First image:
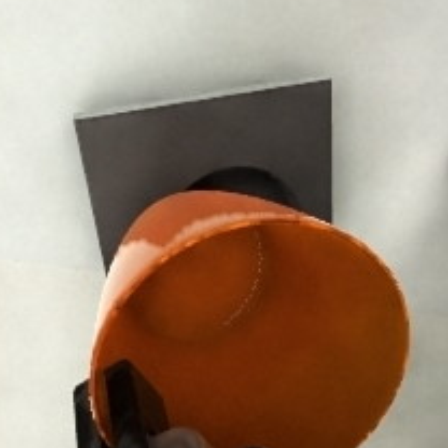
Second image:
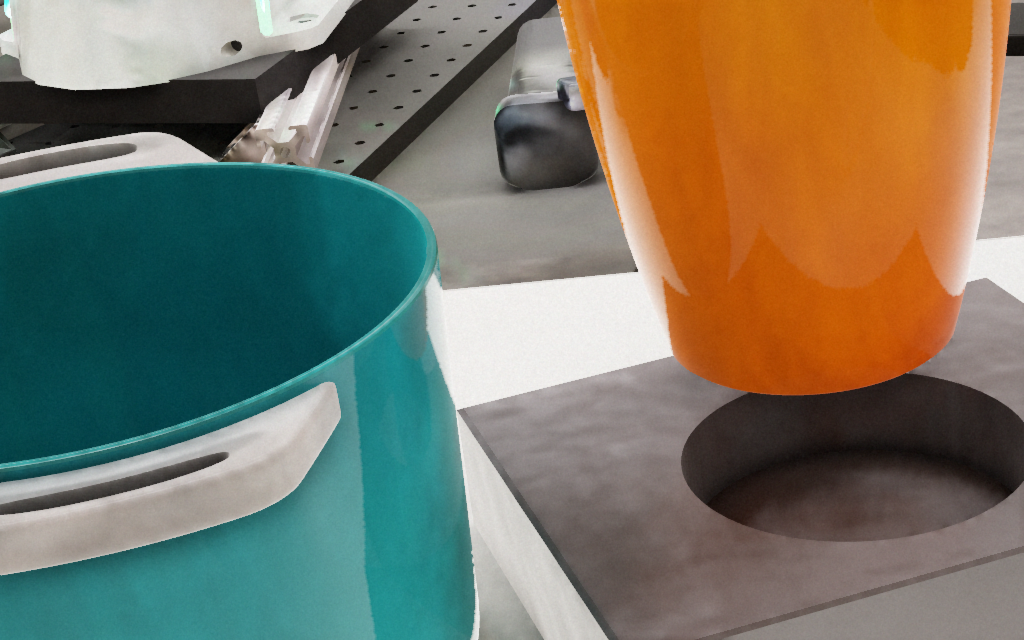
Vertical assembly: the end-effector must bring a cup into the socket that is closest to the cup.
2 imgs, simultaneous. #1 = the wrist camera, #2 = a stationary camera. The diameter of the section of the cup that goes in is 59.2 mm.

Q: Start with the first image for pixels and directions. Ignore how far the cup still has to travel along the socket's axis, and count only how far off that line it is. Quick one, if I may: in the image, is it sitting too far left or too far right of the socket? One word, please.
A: left

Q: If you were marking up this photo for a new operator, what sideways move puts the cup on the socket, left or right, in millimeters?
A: Right, 21.0 mm
